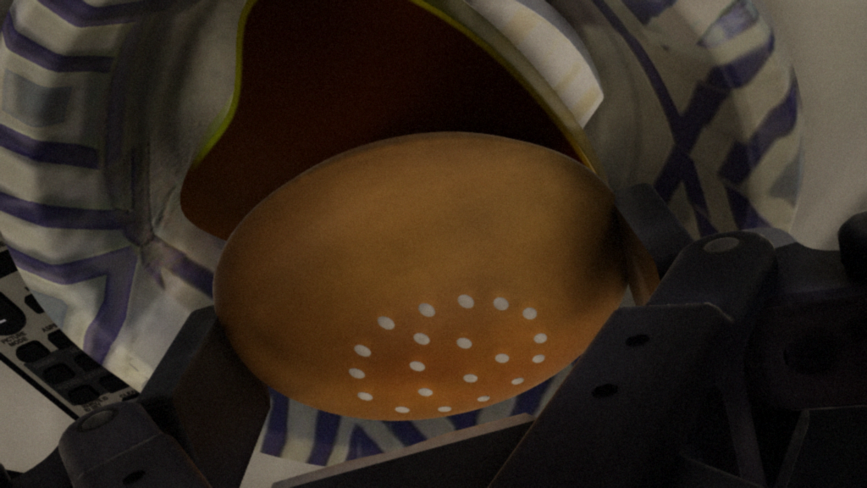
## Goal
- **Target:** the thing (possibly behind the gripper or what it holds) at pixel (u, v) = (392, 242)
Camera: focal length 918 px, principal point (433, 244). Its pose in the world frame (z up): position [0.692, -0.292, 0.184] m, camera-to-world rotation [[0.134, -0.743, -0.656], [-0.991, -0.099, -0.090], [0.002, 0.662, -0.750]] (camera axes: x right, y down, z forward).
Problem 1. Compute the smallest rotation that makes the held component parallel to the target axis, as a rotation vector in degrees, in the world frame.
[-10, 8, 0]

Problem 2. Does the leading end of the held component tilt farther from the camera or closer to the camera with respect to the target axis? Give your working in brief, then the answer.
If it were straight, the held component would be seen about 43° from end-on
It's seen about 52° from end-on
Its tail end leans 52 - 43 = 9° farther from the camera, so its leading end points closer to the camera
=> closer

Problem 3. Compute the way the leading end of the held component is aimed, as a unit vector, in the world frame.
[0.13, 0.18, -0.98]

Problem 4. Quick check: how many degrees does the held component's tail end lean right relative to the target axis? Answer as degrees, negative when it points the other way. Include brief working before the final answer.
Leading end at (423, 264)
20 mm back along its center line: (441, 357)
If it were straight, that would be at (422, 347)
The difference has a component of 19.7 px right
At about 6.04 px/mm, that's 19.7 / 6.04 = 3.3 mm
Its tail end leans asin(3.3 / 20) = 9° that way, so its leading end points left
=> 9

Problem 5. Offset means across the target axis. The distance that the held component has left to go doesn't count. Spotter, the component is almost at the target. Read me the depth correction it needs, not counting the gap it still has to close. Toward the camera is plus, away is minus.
-2.3 mm

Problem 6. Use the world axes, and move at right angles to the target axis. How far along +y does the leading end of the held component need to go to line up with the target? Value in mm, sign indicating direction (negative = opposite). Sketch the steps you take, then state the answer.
Move right ≈ -5.9 mm, along [0.09, -1.00, 0.00]
Move farther from the camera ≈ 2.3 mm, along [-1.00, -0.09, 0.00]
y: -5.9 × -1.0 + 2.3 × -0.09 = 5.7 mm
=> 5.7
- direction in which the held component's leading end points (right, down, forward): [-0.16, -0.76, 0.63]
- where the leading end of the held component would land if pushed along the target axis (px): (423, 233)
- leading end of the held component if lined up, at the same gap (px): (390, 272)
